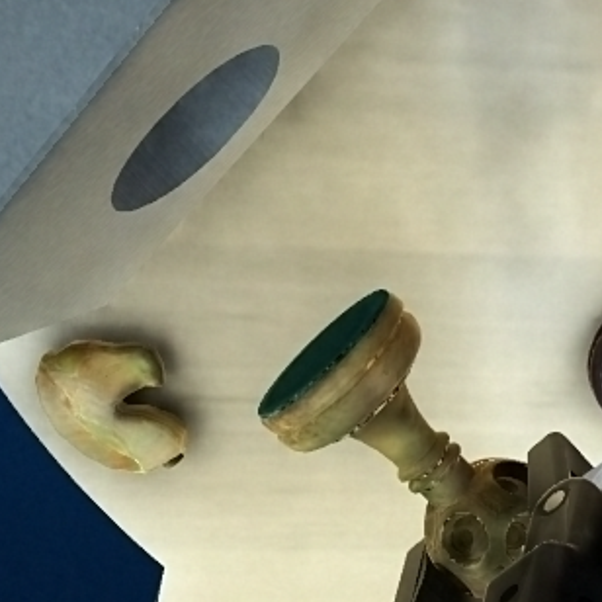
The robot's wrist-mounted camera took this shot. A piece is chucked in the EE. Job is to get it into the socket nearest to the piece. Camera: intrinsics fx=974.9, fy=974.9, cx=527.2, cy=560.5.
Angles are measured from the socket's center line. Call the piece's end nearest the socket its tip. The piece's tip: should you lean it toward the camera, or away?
away

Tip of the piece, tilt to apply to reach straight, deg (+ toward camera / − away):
-11°

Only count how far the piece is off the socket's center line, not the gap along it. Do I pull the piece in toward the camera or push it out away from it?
Pull it in toward the camera, 9.7 mm.

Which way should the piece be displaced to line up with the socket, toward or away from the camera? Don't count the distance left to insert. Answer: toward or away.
toward

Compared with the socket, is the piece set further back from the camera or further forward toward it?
Further back

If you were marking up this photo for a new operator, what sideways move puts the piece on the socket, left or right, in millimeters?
Right, 9.7 mm

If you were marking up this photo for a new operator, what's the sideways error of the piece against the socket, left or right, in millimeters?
Left, 9.7 mm
